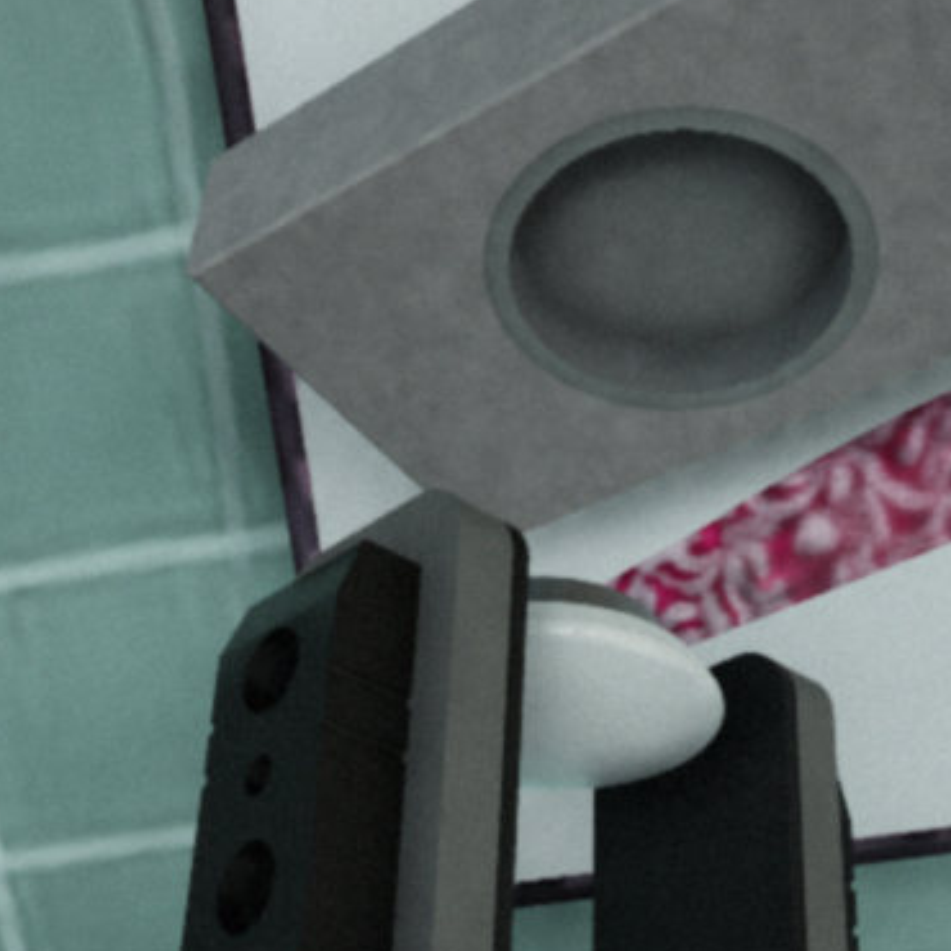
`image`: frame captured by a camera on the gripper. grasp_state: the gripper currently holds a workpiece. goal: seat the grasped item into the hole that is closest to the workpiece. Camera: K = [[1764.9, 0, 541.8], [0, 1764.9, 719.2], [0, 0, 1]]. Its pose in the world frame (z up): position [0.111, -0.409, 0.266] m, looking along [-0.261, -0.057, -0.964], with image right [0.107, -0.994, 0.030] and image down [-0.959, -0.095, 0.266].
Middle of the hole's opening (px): [679, 272]
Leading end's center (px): [544, 635]
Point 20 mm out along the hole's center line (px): [678, 440]
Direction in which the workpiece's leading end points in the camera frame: [0.02, -0.90, 0.43]
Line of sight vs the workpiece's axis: 61.5 deg
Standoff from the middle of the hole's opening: 33 mm
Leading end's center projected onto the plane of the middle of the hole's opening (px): [561, 353]
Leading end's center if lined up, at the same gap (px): [677, 561]
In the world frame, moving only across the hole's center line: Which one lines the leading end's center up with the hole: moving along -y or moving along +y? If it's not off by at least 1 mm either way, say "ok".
-y
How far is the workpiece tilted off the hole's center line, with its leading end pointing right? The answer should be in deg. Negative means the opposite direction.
-1.3
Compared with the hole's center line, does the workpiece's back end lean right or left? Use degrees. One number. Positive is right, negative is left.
1.3
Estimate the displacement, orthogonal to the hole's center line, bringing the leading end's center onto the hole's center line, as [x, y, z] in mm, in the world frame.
[8.5, -9.3, 7.4]
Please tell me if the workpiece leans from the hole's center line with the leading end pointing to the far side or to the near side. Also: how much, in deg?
Near side, 8.0 deg
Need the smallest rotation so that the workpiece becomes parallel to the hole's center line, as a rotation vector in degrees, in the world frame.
[-2, 8, -1]
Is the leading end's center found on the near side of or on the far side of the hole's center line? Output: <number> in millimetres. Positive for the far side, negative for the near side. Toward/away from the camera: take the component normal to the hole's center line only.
10
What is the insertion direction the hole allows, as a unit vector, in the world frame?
[0.66, 0.00, -0.75]
